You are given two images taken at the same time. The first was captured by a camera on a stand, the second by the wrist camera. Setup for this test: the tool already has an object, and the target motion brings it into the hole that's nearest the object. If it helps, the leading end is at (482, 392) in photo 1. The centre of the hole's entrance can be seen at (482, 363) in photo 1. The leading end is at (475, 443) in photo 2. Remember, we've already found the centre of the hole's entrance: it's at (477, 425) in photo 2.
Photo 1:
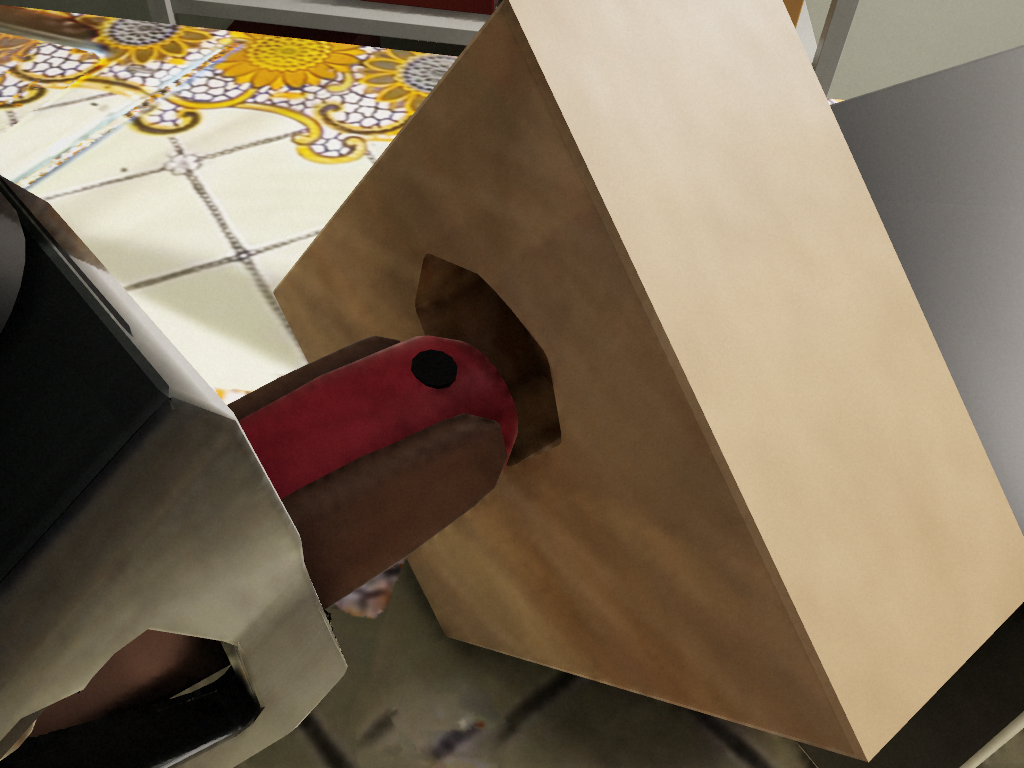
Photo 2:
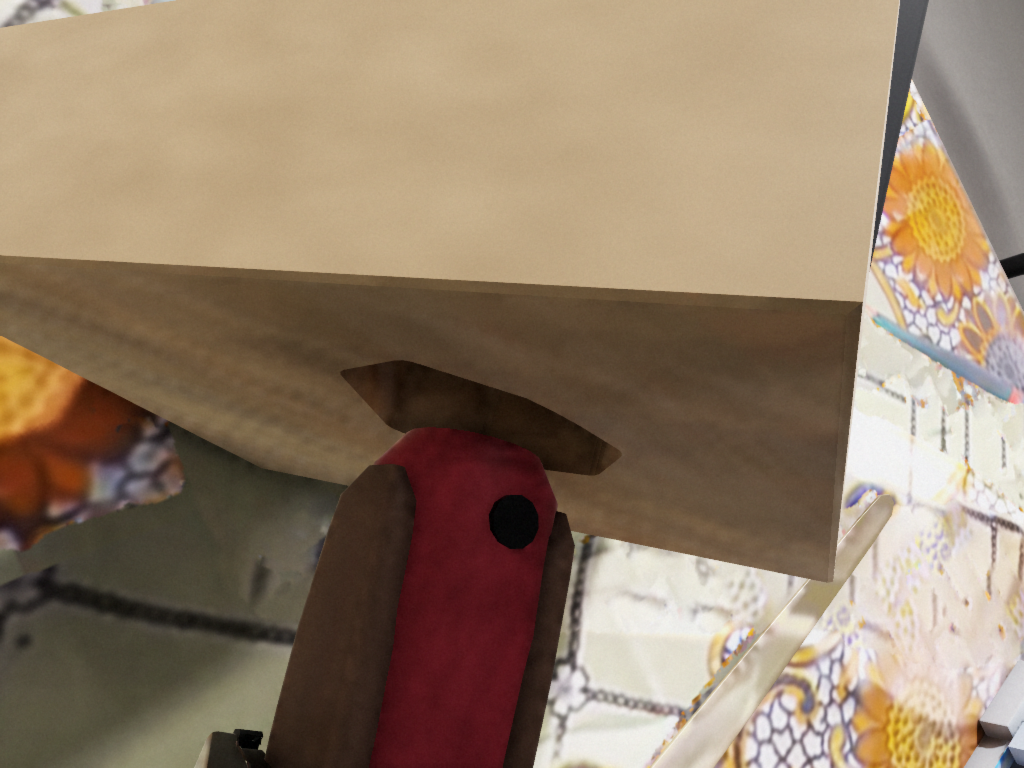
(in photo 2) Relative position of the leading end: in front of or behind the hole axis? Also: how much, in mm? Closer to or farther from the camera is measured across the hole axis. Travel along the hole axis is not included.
4 mm behind
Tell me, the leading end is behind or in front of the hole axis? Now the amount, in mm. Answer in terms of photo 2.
4 mm behind
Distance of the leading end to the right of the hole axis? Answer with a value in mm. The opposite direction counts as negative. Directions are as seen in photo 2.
0
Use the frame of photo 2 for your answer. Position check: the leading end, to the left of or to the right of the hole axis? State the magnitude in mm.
0 mm
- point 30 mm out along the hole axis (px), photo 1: (301, 455)
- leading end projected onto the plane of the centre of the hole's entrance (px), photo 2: (478, 435)
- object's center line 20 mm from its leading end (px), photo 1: (373, 456)
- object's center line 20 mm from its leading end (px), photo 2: (439, 600)
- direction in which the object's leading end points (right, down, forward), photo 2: [0.20, -0.92, 0.33]
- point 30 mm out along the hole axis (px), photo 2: (402, 674)
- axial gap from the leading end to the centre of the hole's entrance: 1 mm
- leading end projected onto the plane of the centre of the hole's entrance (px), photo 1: (489, 389)
